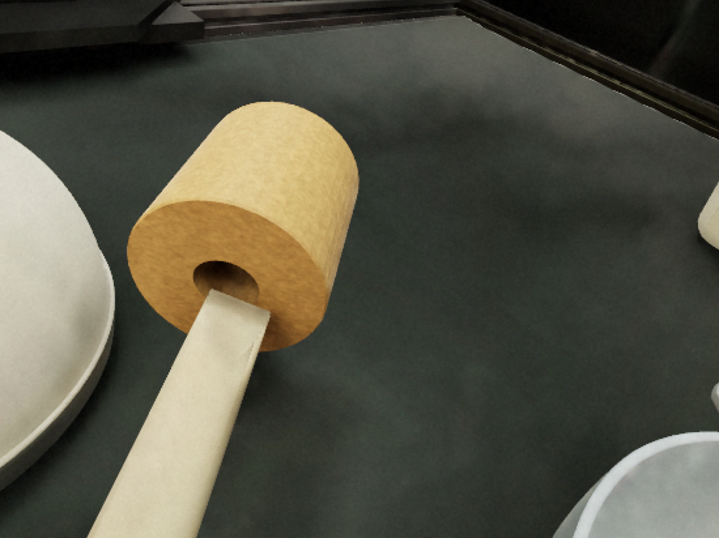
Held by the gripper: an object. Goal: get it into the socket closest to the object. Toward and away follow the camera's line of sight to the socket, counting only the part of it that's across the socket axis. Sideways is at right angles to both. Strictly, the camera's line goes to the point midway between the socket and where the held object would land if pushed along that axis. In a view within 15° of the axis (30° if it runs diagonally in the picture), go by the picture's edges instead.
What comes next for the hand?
Swing the object's tail end 14° away from the viewer, pivoting on its leading end. Shift the object 4.2 mm to the left and 2.5 mm toward the viewer. Then guide it straight in.

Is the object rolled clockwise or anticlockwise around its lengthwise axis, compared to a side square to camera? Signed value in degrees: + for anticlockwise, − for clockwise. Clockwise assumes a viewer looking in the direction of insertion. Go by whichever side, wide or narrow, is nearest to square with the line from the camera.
-1

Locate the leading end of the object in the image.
(239, 304)

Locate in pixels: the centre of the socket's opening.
(226, 285)

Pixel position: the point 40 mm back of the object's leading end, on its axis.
(173, 464)

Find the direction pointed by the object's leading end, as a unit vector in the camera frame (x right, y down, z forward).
[0.03, -0.43, 0.90]

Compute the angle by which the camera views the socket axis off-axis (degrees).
48°

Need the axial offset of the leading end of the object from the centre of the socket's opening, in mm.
1.1 mm

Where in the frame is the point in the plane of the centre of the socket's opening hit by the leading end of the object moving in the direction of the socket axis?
(241, 300)

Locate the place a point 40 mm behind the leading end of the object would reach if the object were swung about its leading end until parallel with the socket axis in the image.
(151, 497)

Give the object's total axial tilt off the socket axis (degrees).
14°
